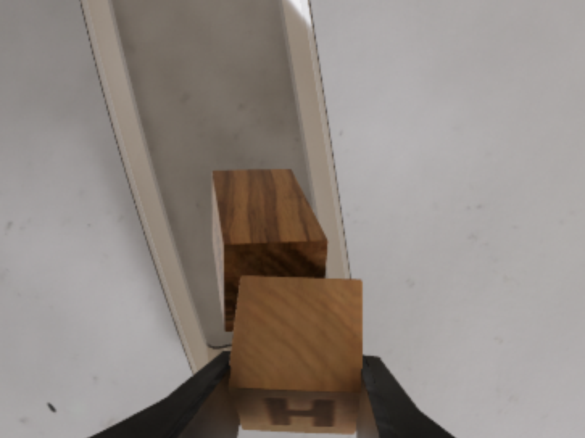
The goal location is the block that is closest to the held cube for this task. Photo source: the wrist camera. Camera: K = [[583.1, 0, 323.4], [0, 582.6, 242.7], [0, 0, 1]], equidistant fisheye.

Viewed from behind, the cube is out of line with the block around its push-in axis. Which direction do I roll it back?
Clockwise
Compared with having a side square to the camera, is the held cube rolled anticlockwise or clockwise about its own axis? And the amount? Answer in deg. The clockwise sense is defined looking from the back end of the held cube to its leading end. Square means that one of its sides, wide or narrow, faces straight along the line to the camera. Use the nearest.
3° anticlockwise
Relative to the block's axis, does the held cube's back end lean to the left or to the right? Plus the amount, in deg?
19° left
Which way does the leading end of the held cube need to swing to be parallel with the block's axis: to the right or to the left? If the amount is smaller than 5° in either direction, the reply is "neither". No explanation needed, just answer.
Left
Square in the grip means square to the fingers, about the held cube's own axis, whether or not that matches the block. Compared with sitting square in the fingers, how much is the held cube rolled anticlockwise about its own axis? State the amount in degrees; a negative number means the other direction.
1
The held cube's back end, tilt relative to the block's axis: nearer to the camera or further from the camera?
Further
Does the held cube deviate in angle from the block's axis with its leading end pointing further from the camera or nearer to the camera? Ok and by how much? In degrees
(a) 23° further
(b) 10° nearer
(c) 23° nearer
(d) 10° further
c
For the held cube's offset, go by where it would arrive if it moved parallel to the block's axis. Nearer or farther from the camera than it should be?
nearer
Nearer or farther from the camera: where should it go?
farther
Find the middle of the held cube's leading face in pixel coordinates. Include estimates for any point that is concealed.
(302, 307)
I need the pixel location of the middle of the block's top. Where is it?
(275, 288)
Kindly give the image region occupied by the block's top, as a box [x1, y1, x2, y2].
[222, 239, 329, 333]
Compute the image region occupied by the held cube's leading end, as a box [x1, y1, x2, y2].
[240, 274, 362, 335]
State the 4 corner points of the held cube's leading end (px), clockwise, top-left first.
(240, 274), (362, 278), (356, 335), (252, 332)
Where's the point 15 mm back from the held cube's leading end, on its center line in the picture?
(299, 359)
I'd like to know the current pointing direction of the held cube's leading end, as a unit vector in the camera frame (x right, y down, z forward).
[0.03, -0.80, 0.60]
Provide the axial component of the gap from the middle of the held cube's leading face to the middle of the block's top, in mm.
15.0
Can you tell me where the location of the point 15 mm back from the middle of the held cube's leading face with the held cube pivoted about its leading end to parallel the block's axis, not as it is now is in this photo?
(314, 341)
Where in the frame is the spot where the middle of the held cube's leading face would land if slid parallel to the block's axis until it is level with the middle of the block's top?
(292, 278)
